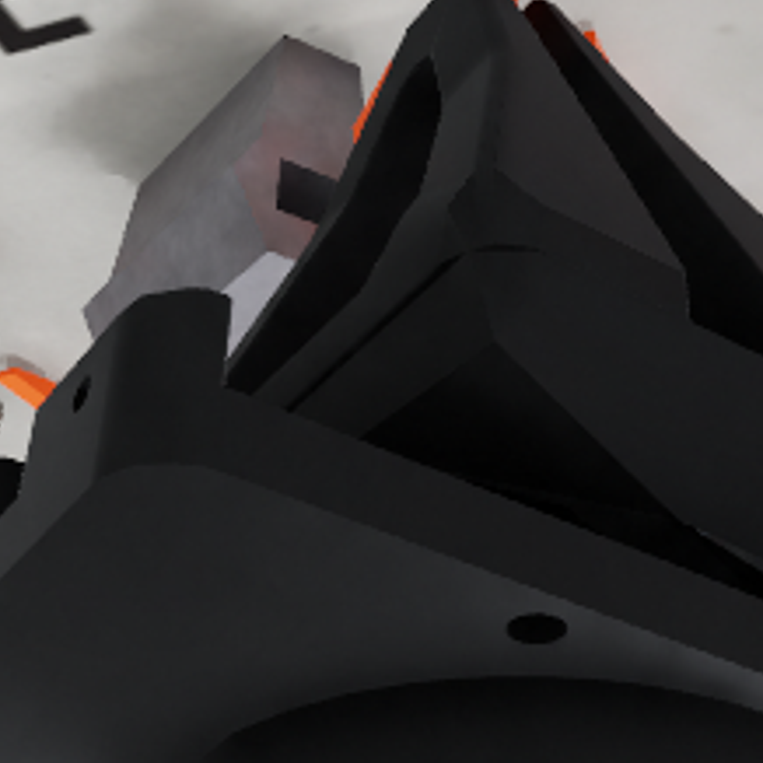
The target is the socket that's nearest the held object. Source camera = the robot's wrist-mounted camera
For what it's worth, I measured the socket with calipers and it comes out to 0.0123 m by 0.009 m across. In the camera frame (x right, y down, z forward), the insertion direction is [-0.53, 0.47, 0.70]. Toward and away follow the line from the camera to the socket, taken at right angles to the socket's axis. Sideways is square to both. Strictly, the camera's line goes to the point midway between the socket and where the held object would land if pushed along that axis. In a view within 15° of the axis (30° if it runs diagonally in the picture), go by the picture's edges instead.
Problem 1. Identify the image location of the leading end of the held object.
(358, 144)
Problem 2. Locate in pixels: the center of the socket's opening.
(314, 197)
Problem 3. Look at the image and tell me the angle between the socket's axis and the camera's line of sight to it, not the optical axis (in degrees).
43.8 degrees
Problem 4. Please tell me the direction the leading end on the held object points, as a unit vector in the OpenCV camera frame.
[-0.54, 0.55, 0.64]
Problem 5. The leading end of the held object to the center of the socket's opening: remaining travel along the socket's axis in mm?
17.8 mm
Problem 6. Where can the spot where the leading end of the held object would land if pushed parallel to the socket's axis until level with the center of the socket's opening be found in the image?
(291, 204)
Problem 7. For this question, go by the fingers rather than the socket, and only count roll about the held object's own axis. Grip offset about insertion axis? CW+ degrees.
-9.6°
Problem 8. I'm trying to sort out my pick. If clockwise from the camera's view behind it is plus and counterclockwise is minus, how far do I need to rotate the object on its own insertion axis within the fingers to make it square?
9.6°
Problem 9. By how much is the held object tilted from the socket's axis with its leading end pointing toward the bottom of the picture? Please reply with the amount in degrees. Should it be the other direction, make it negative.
+3.3
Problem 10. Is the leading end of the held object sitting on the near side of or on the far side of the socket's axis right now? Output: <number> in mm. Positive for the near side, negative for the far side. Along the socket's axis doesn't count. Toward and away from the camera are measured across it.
+4.4
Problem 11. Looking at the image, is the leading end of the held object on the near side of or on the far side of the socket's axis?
Near side
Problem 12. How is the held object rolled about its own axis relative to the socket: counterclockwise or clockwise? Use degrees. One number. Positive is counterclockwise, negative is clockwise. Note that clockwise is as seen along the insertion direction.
+5.3
